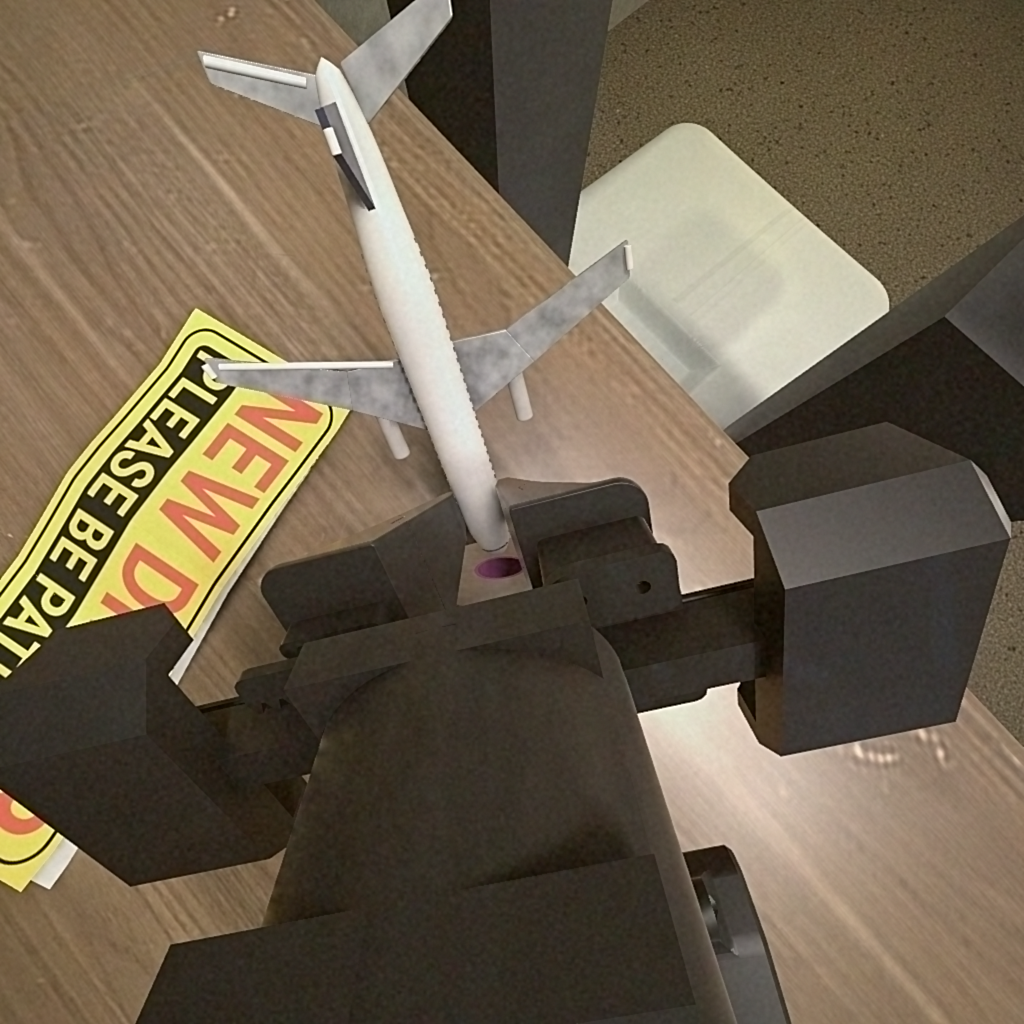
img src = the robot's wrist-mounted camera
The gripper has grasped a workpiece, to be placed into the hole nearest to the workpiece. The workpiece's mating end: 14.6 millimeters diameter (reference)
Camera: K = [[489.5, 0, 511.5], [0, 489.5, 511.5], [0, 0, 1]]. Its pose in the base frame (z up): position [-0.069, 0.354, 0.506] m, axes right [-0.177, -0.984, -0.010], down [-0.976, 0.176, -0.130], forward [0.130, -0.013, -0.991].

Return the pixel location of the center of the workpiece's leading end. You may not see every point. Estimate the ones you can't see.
[498, 552]

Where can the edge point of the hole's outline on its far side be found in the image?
[499, 557]

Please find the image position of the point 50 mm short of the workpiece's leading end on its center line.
[457, 440]

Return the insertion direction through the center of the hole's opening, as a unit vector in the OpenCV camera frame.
[0.10, 0.94, 0.31]

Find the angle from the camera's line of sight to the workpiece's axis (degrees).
50°

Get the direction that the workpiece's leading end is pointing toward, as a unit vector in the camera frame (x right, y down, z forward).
[0.25, 0.77, 0.58]

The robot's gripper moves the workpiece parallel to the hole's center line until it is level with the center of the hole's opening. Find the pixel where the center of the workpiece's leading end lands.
[499, 562]

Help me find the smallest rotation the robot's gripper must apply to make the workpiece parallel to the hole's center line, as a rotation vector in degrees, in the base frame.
[6, 17, -9]

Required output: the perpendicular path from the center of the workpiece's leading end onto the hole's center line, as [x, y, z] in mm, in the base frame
[-2.0, -0.2, 4.0]

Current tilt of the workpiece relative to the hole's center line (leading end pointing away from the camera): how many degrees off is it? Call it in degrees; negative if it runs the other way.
18

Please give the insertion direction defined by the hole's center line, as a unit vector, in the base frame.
[-0.90, 0.07, -0.43]

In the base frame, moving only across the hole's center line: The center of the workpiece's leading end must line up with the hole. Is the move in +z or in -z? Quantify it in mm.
+z, 4.0 mm

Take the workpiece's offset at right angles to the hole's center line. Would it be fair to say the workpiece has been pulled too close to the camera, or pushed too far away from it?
pushed

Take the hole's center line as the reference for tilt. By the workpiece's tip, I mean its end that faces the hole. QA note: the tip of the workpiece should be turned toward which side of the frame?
Left

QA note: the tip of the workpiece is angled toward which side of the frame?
Right
